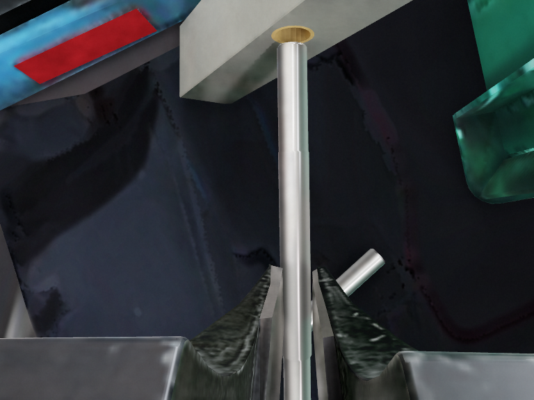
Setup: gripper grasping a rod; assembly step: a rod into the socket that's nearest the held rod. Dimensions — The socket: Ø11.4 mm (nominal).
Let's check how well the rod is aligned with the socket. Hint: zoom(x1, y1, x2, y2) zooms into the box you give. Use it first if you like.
zoom(210, 0, 360, 150)
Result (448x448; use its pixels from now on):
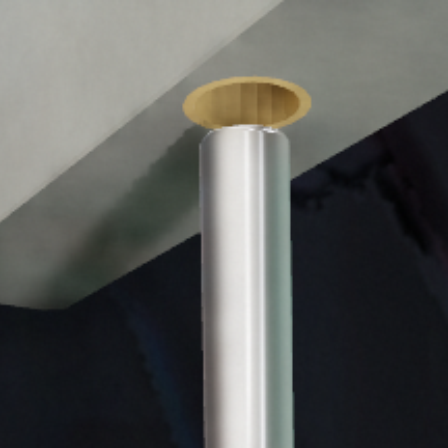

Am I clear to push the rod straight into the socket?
No. Tilt the rod's rear end 7° to the near side, pivoting on its leading end. Move the rod 3.4 mm to the near side. Then slide it straight in.

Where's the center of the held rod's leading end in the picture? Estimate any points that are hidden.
[244, 135]

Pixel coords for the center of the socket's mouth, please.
[246, 106]

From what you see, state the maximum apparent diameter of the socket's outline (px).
106 px

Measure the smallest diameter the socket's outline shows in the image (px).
46 px

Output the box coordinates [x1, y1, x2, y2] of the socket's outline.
[194, 82, 299, 127]

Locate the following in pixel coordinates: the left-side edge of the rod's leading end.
[199, 137]

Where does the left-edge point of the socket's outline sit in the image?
[193, 107]

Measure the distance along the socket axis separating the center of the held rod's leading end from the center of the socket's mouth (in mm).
1.8 mm

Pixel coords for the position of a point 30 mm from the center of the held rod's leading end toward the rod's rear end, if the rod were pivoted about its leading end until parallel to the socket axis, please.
[247, 404]

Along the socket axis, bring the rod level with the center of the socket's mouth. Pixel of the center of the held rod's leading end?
[244, 119]
